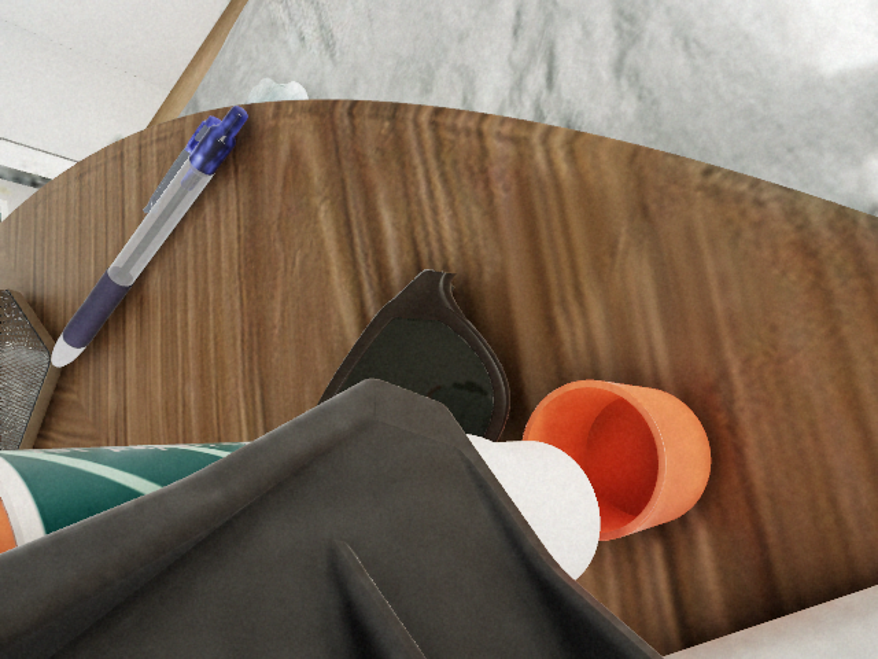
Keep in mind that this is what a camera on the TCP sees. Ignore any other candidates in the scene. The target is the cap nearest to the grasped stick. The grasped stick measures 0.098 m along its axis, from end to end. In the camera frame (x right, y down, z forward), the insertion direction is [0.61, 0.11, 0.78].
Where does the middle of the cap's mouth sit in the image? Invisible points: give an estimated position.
(588, 459)

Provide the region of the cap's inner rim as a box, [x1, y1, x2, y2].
[526, 387, 658, 533]

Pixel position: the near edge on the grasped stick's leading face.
(598, 507)

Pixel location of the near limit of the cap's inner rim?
(657, 448)

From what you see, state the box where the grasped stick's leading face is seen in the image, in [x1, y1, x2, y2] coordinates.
[471, 440, 599, 590]

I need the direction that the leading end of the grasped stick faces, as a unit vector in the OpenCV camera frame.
[0.60, 0.10, 0.80]

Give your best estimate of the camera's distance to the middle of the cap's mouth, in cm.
12.1 cm

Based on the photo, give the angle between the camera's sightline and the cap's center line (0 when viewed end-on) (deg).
26

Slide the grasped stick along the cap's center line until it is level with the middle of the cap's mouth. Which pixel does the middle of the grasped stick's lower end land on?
(558, 509)

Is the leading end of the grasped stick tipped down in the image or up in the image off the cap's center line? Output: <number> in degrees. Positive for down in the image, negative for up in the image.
-1

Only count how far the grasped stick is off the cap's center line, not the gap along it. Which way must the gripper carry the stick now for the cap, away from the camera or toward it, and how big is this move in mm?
Toward the camera, 7 mm.

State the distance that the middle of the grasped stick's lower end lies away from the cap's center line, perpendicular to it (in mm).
10
